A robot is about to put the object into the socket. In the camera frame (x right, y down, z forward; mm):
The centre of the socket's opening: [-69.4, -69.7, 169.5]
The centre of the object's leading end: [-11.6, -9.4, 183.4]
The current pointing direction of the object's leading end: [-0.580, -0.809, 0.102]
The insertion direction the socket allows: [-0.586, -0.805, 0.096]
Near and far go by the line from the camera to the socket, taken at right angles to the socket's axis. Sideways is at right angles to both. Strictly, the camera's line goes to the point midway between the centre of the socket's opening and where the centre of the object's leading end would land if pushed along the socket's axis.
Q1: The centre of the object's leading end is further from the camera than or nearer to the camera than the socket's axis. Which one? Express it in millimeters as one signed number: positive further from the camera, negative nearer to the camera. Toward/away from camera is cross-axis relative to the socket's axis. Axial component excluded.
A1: 21

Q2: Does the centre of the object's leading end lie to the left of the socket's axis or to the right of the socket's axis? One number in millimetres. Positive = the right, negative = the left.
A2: 12

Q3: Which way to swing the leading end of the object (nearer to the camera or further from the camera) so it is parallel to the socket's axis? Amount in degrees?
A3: 0°
